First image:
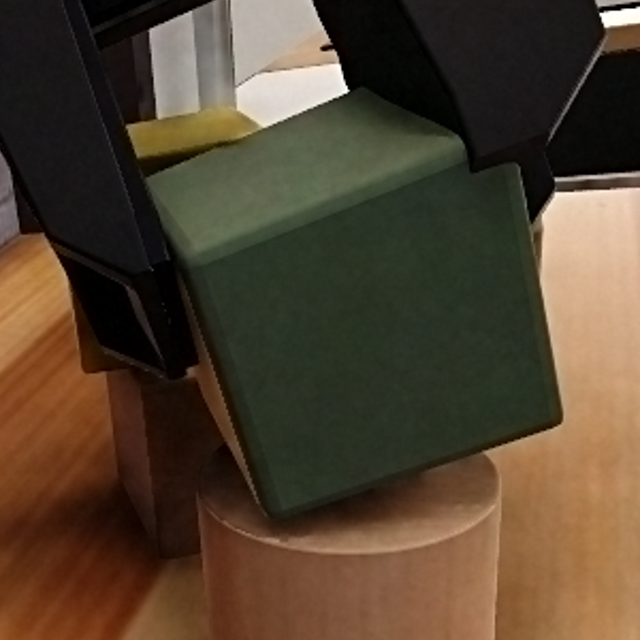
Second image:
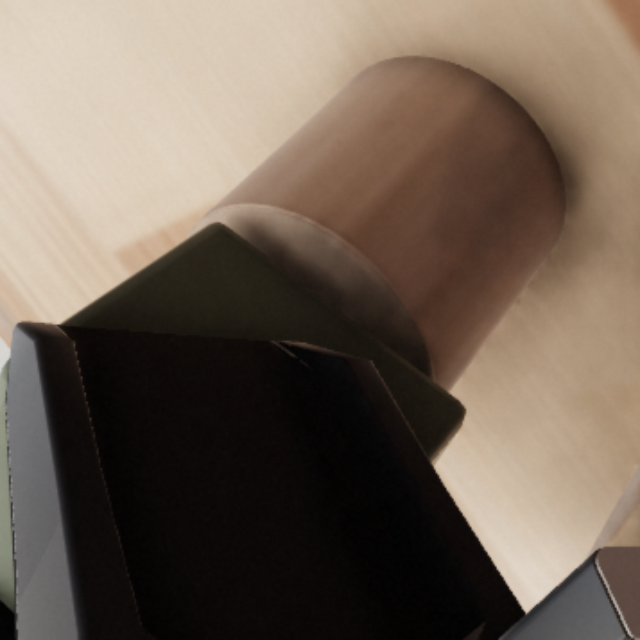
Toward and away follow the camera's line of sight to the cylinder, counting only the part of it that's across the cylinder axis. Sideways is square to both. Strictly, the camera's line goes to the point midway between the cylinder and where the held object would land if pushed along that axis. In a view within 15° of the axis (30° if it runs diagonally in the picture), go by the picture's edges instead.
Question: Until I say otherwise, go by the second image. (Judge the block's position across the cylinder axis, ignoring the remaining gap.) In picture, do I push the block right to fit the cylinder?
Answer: No
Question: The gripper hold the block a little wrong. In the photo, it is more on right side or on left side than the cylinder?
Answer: Right side
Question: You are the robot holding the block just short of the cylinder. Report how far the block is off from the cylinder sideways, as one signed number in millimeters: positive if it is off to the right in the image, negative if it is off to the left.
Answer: +3.5 mm
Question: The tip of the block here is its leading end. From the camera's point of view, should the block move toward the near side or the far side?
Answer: Toward the near side.
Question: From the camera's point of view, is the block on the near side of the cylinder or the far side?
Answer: The far side.
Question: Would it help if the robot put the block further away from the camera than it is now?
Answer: No
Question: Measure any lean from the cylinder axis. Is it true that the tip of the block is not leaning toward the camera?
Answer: Yes
